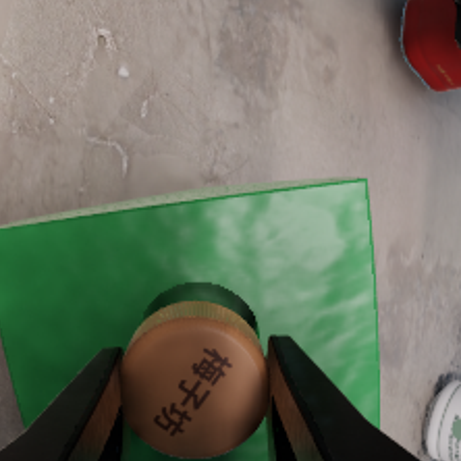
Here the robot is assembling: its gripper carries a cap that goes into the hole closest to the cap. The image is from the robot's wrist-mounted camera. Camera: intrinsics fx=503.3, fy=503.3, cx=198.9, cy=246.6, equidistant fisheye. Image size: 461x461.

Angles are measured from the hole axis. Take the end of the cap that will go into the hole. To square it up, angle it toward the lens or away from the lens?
Toward the lens

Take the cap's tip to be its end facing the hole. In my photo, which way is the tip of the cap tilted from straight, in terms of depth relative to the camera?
Away from the camera

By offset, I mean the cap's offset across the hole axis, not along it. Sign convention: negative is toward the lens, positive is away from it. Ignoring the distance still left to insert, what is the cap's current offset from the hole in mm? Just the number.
-2.3

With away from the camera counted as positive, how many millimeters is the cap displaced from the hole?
-2.3 mm

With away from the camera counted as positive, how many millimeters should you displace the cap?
2.3 mm
